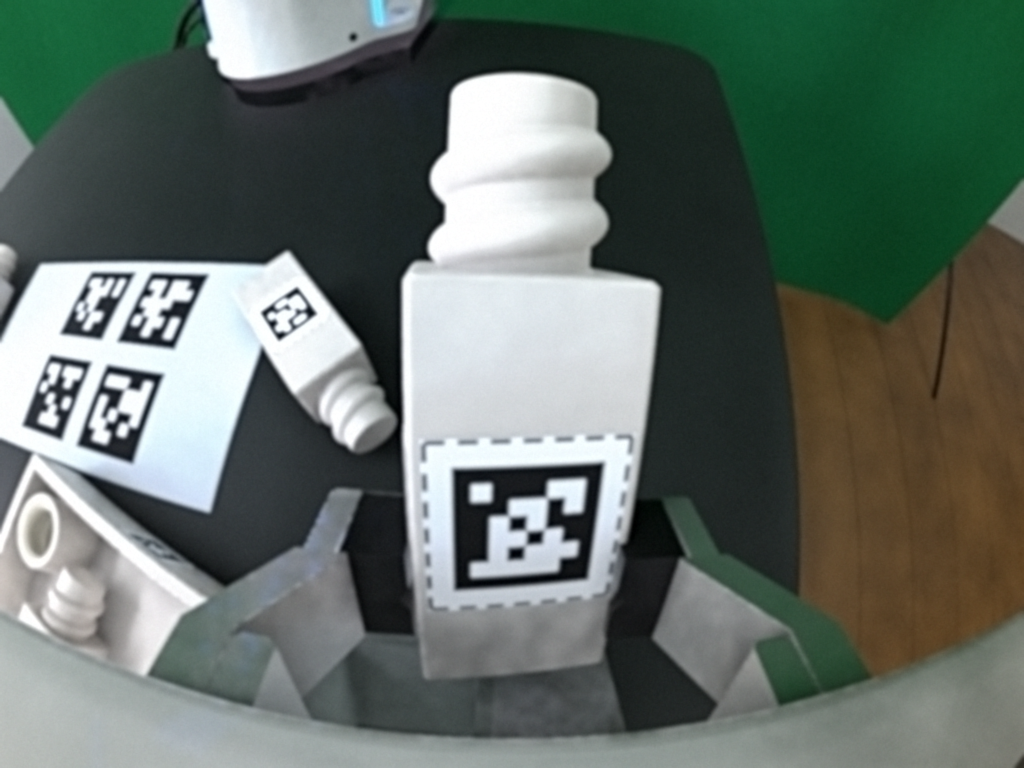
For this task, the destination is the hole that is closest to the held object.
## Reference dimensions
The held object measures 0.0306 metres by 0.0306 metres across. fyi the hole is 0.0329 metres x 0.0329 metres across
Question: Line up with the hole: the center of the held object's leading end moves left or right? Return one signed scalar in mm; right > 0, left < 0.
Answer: -20.8
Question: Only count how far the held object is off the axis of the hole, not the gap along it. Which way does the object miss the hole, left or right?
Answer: right
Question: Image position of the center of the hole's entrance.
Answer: (397, 692)
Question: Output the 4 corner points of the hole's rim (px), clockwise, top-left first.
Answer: (343, 637), (480, 652), (471, 759), (296, 733)
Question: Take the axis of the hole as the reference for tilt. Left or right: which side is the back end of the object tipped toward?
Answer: Left
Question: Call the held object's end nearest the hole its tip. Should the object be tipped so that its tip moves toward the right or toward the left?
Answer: Its tip should move toward the left.
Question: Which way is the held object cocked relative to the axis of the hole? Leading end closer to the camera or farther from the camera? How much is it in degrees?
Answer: Farther, 9°
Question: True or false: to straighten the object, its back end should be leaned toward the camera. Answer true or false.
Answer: false
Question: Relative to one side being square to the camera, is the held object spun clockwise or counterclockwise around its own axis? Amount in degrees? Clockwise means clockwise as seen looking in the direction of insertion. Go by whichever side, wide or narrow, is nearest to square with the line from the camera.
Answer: Counterclockwise, 10°
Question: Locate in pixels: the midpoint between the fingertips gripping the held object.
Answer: (510, 527)
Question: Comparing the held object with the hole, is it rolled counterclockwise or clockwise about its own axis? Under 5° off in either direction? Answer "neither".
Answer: Counterclockwise
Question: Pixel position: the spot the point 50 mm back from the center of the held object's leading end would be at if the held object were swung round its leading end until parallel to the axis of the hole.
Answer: (517, 348)
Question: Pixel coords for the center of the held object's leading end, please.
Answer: (501, 616)
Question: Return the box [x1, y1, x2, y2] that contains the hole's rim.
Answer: [296, 637, 480, 759]
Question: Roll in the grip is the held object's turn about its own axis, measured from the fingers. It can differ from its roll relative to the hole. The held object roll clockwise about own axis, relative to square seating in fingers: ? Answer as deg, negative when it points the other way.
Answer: -8
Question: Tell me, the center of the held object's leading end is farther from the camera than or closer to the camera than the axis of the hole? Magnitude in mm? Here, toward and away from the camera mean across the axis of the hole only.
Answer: Farther, 0.1 mm
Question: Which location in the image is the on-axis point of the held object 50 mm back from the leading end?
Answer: (513, 355)
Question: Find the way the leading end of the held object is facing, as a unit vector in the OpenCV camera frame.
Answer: [-0.04, 0.96, 0.28]
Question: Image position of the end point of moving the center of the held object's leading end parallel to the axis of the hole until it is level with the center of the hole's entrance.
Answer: (497, 693)
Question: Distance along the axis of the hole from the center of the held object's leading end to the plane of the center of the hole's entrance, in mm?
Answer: 20.9 mm
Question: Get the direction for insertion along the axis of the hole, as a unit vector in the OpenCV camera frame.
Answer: [-0.06, 0.99, 0.13]
